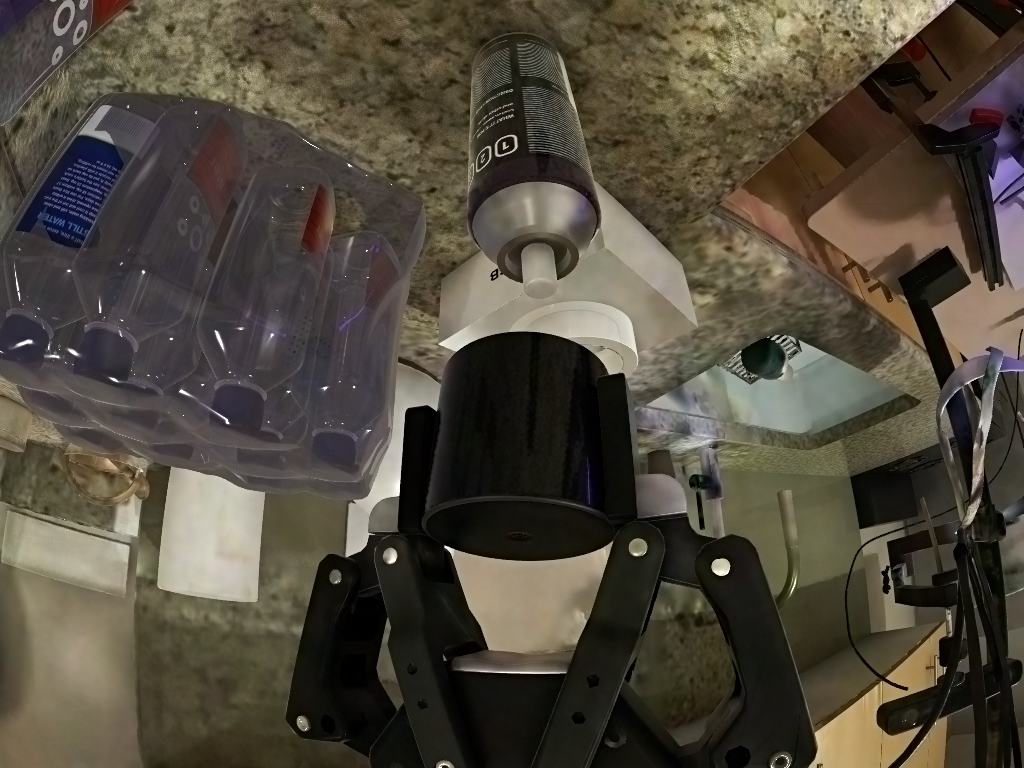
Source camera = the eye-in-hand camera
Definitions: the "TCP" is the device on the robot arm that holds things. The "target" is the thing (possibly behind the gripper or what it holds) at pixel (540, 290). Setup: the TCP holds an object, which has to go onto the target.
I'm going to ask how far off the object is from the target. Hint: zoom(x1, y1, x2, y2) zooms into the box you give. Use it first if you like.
zoom(360, 210, 700, 550)
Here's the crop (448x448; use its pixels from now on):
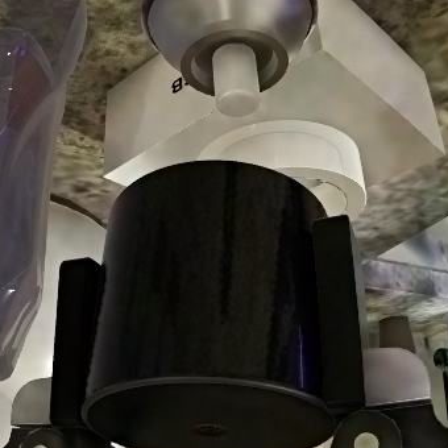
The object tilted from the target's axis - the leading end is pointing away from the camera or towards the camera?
Away
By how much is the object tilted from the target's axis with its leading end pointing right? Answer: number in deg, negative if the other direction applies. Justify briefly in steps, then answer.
Leading end at (218, 234)
30 mm back along its center line: (213, 350)
If it were straight, that would be at (224, 360)
The difference has a component of 9.6 px left
At about 4.68 px/mm, that's 9.6 / 4.68 = 2.1 mm
Its rear end leans asin(2.1 / 30) = 4° that way, so its leading end points right
Answer: 4
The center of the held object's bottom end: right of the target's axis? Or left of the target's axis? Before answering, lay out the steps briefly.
Leading end at (218, 234), target at (238, 106)
Gap along the axis ≈ 37.1 mm
Pushed straight on, it lands at (212, 105)
Its miss has a component of 25.5 px left
Scale that way ≈ 3.8 px/mm
Offset = 25.5 / 3.8 = 6.7 mm
Answer: Left
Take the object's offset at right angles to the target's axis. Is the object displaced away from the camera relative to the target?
No
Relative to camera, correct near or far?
Far
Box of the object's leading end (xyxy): [108, 159, 329, 291]
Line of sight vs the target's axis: 54°
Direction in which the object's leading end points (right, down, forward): [0.05, -0.80, 0.59]
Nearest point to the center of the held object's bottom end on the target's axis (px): (247, 234)
